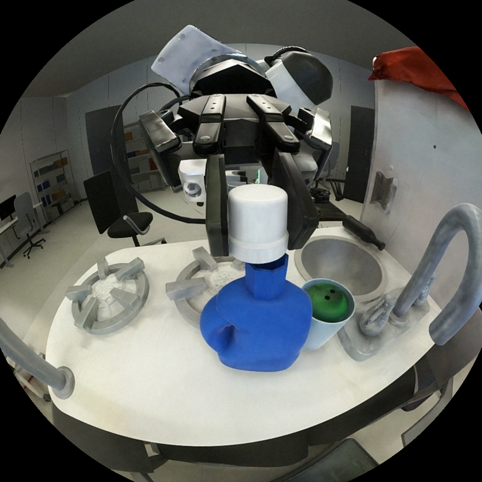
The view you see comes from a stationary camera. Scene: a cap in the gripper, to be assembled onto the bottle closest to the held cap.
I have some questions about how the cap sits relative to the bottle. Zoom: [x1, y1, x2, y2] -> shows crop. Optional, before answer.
[170, 160, 330, 320]
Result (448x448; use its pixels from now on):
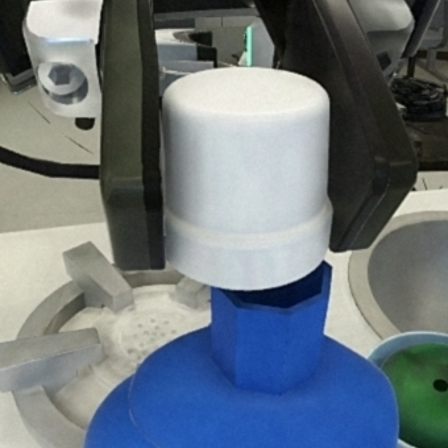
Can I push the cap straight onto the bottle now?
Not yet. Move the cap 0.48 cm right and 0.15 cm to the far side. Then push it straight on.
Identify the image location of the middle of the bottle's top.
(273, 273)
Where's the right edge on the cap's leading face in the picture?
(328, 239)
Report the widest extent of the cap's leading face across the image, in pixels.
170 px
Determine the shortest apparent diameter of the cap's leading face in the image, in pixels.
98 px
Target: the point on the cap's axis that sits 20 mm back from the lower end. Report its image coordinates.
(245, 108)
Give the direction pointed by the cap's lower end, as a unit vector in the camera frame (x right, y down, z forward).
[0.03, 0.83, 0.55]
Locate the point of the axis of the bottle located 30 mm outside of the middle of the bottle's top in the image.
(283, 90)
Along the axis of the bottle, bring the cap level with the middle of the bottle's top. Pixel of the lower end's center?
(242, 277)
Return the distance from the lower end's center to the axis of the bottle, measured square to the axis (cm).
0.50 cm
